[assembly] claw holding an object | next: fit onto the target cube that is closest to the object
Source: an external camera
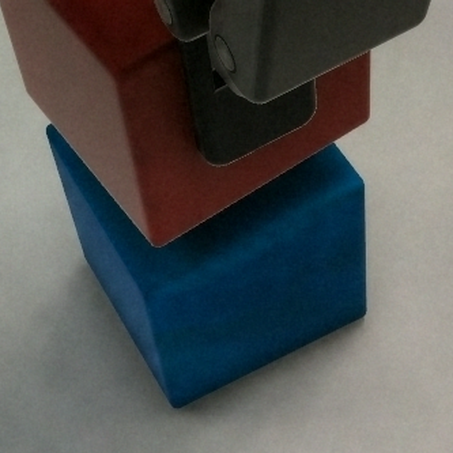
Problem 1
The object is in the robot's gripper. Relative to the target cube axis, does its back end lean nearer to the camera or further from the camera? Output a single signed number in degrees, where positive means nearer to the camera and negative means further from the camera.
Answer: 1
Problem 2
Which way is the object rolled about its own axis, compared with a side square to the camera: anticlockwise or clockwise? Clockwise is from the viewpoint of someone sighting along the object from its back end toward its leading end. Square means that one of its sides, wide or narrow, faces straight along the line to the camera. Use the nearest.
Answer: anticlockwise
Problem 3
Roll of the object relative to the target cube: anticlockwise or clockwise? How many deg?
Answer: 7° anticlockwise
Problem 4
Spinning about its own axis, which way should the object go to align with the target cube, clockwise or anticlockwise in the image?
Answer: It should go clockwise.
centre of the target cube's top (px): [198, 151]
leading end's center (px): [193, 107]
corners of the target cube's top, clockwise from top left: [41, 123], [248, 26], [368, 182], [142, 292]
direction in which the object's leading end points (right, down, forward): [0.15, 0.51, 0.84]
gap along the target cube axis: 13.5 mm
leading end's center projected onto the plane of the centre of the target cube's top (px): [201, 150]
